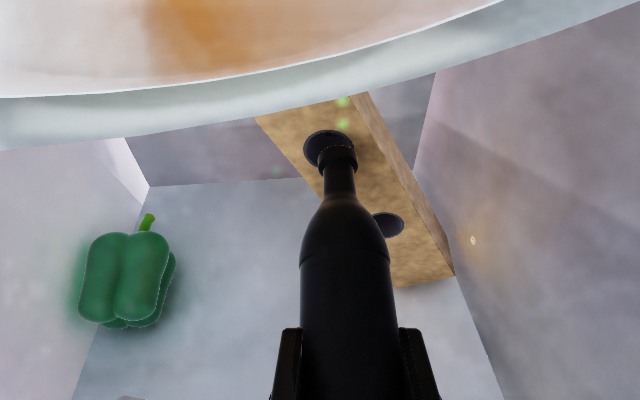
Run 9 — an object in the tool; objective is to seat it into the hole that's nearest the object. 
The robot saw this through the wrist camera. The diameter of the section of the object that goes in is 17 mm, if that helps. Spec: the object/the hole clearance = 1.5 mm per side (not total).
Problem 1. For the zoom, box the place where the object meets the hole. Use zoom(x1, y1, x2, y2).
zoom(220, 70, 450, 300)
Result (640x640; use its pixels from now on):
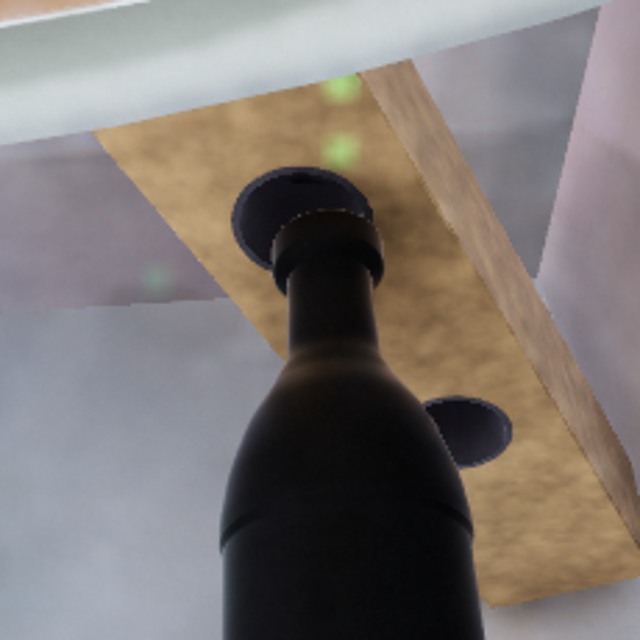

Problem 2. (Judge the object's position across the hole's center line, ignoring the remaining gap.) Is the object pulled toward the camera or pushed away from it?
pulled

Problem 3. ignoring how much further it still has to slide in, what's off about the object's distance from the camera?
it's too close

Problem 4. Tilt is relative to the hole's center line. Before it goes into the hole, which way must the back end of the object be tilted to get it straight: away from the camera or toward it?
The back end must be tilted 9° toward the camera.

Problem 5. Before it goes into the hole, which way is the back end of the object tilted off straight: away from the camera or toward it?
The back end is tilted 9° away from the camera.
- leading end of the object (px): (326, 243)
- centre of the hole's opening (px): (302, 225)
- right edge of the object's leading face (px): (381, 242)
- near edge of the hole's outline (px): (305, 173)
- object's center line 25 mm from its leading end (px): (335, 379)
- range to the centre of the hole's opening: 15.6 cm
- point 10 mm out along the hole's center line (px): (298, 267)
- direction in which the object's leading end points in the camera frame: [-0.02, -0.83, 0.56]
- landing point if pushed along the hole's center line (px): (327, 221)
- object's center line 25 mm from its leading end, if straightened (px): (320, 360)
